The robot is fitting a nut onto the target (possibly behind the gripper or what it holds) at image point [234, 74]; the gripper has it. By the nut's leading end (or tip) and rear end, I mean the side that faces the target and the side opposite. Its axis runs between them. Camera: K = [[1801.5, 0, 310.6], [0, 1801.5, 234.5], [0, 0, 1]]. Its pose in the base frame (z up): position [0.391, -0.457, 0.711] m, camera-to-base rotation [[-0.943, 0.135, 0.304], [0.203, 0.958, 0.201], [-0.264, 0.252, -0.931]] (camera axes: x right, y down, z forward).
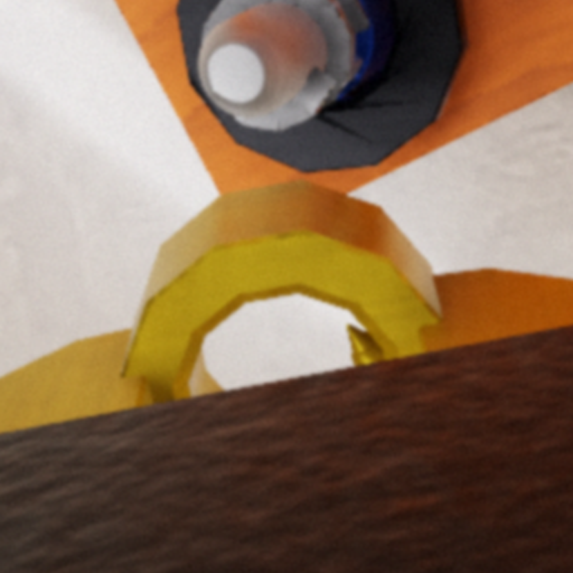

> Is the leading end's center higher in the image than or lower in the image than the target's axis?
lower
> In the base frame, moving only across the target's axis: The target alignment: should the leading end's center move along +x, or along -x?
+x
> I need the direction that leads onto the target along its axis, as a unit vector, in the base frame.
[0.00, 0.00, -1.00]
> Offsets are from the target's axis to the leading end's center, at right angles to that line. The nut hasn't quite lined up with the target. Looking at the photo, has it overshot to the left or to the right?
It has overshot to the right.
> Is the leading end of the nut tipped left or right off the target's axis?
left
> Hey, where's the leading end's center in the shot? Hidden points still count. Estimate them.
(290, 327)
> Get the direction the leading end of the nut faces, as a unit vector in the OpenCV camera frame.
[-0.01, -0.27, 0.96]
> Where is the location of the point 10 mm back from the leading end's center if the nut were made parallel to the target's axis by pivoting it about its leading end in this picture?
(249, 371)
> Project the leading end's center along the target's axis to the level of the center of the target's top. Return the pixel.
(320, 294)
